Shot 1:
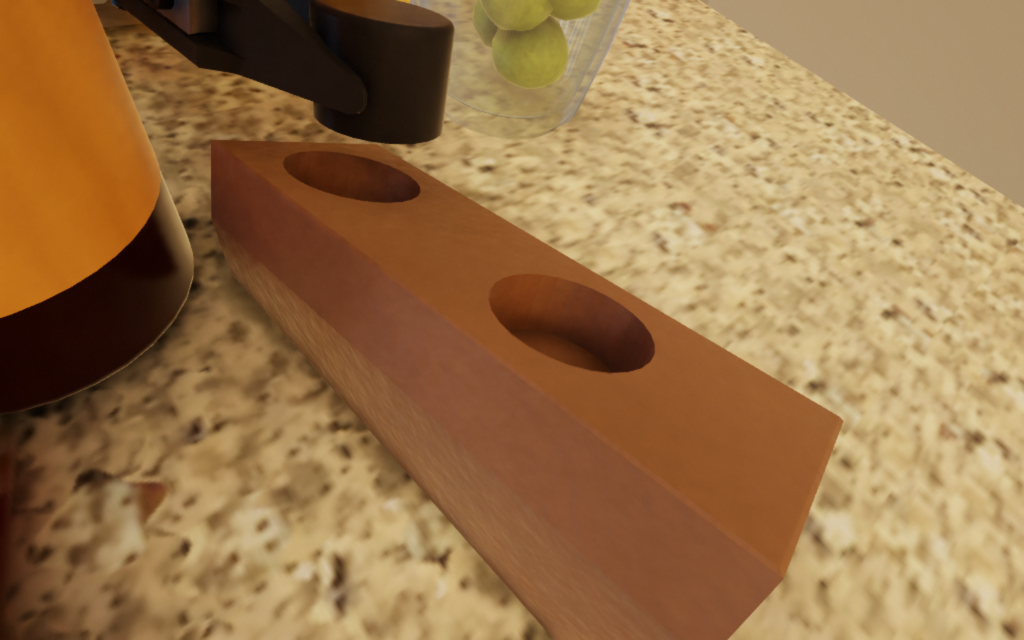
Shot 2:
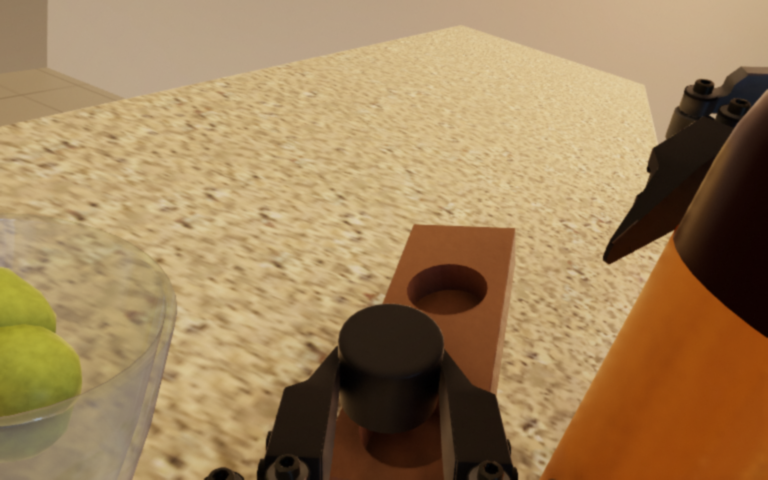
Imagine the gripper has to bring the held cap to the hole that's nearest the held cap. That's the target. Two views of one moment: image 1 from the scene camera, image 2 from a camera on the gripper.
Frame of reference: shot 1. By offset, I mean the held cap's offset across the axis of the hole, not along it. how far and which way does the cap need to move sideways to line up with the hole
4.0 mm left

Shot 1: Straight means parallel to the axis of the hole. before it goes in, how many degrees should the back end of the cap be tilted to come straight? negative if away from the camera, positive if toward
-6°

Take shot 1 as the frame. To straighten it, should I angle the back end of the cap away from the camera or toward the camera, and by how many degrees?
Away from the camera, 6 degrees

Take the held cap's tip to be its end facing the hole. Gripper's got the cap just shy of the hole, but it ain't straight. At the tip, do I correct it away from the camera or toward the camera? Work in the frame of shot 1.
Toward

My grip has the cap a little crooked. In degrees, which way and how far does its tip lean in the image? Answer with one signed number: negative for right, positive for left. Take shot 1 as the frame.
-6°

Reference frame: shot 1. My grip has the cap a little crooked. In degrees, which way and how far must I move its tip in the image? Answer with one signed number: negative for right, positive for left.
6°

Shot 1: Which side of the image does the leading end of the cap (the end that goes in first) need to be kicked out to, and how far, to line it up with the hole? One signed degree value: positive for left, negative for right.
6°

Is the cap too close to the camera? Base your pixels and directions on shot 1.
No.

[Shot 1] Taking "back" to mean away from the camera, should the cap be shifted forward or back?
forward

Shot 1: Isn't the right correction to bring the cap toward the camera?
Yes
